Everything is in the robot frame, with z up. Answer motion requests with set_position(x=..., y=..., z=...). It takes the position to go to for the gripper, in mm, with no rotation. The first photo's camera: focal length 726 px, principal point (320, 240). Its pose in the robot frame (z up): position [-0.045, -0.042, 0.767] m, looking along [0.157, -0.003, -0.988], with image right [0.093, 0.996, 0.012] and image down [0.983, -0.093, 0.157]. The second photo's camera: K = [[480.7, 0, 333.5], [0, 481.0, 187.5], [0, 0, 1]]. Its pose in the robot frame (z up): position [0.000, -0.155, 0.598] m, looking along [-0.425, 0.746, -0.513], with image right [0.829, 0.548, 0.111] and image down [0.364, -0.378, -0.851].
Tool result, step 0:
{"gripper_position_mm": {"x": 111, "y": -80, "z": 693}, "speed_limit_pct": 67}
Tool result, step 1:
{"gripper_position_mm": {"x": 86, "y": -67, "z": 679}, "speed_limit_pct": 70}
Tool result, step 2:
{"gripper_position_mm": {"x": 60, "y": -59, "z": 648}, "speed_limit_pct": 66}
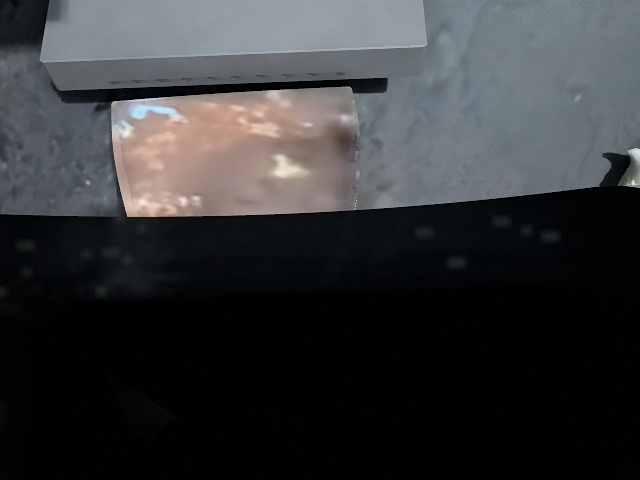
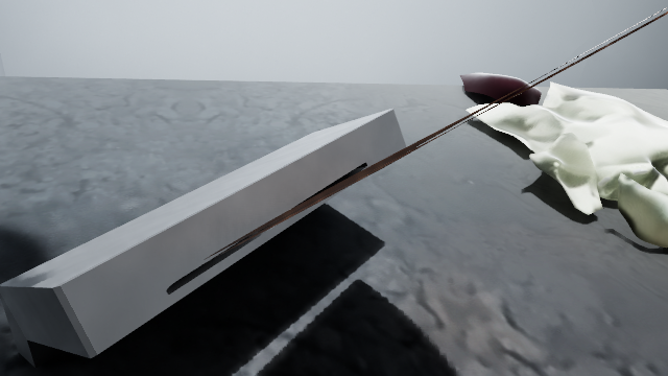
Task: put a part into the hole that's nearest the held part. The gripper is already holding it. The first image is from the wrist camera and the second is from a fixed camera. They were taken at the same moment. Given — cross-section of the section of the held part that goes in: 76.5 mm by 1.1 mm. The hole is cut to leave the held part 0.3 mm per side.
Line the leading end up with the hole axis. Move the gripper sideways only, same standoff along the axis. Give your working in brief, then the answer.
Now at {"x": 60, "y": -59, "z": 648}
Move by {"x": 0, "y": -3, "z": -1}
x: 60 + 0 = 60
y: -59 - 3 = -62
z: 648 - 1 = 647
Answer: set_position(x=60, y=-62, z=647)
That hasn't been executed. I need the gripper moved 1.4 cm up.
set_position(x=60, y=-59, z=662)
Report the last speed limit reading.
66%
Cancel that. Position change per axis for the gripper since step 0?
{"x": -51, "y": 21, "z": -45}
